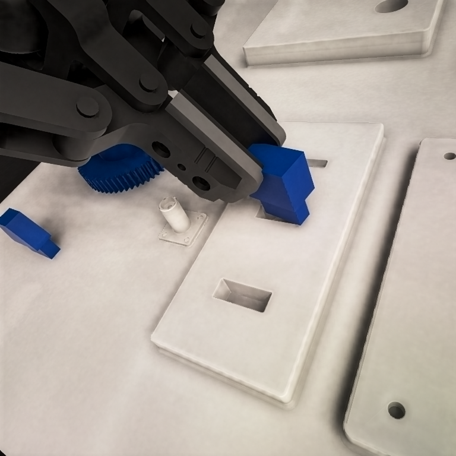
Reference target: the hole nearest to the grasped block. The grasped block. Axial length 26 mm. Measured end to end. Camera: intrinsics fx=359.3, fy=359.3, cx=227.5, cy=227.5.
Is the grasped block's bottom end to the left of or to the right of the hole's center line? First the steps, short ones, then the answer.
Leading end at (288,211), hole at (281,210)
Gap along the axis ≈ 1.2 mm
Pushed straight in, it lands at (289,213)
Its miss has a component of 6.9 px to the right
Scale that way ≈ 2.67 px/mm
Offset = 6.9 / 2.67 = 2.6 mm
So: right
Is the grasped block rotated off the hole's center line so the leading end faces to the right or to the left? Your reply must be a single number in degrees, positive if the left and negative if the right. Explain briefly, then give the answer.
Leading end at (288,211)
20 mm back along its center line: (272,172)
If it were straight, that would be at (277,172)
The difference has a component of 4.3 px to the left
At about 3.03 px/mm, that's 4.3 / 3.03 = 1.4 mm
Its top leans asin(1.4 / 20) = 4° that way, so its leading end points to the right
So: -4
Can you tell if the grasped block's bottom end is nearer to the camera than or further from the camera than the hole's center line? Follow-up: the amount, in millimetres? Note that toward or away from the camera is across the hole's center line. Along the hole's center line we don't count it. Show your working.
Leading end at (288,211), hole at (281,210)
Gap along the axis ≈ 1.2 mm
Pushed straight in, it lands at (289,213)
Its miss has a component of 5.0 px nearer to the camera
Scale that way ≈ 1.94 px/mm
Offset = 5.0 / 1.94 = 2.6 mm
So: nearer, 2.6 mm
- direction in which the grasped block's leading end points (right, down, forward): [0.38, 0.63, 0.67]
